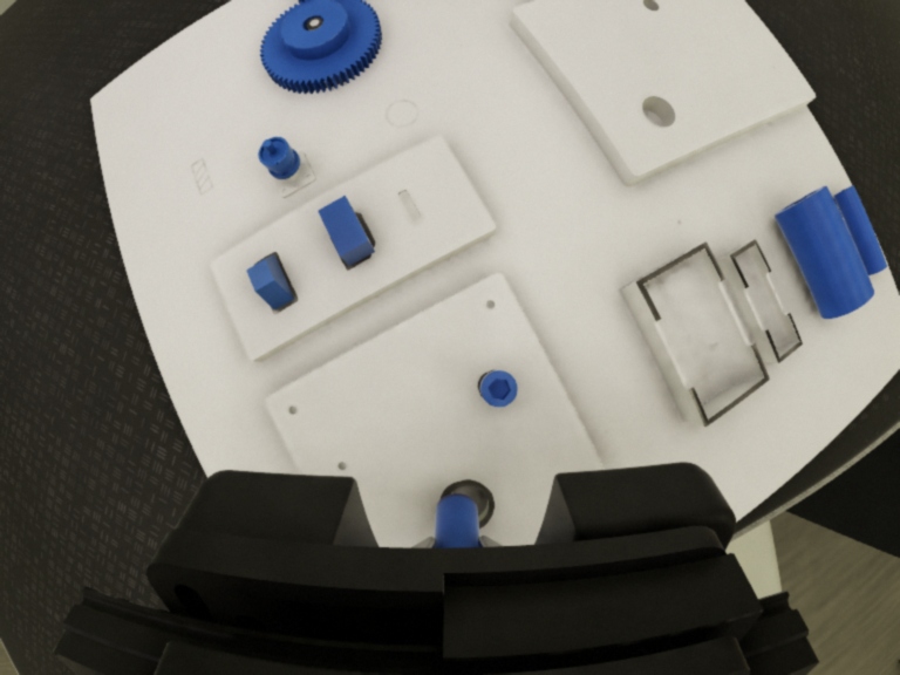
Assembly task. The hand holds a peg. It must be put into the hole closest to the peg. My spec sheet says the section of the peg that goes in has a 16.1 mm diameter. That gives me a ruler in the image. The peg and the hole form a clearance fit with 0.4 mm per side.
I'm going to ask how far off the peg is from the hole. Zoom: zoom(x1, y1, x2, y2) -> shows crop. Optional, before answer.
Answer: zoom(380, 430, 510, 560)
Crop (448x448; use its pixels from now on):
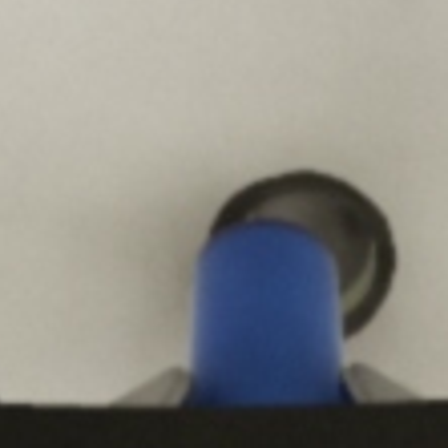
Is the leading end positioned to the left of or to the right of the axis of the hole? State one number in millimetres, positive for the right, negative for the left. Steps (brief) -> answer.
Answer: Leading end at (264, 273), hole at (302, 261)
Gap along the axis ≈ 5.7 mm
Pushed straight in, it lands at (264, 258)
Its miss has a component of 37.1 px to the left
Scale that way ≈ 8.67 px/mm
Offset = 37.1 / 8.67 = 4.3 mm
Answer: -4.3
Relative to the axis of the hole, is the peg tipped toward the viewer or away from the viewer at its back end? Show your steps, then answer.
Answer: Leading end at (264, 273)
20 mm back along its center line: (265, 387)
If it were straight, that would be at (264, 332)
The difference has a component of 57.9 px away from the viewer
At about 9.03 px/mm, that's 57.9 / 9.03 = 6.4 mm
Its back end leans asin(6.4 / 20) = 19° that way, so its leading end points toward the viewer
Answer: Away
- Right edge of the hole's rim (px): (376, 258)
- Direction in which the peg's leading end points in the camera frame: [0.01, -0.26, 0.97]
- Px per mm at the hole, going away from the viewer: 8.1
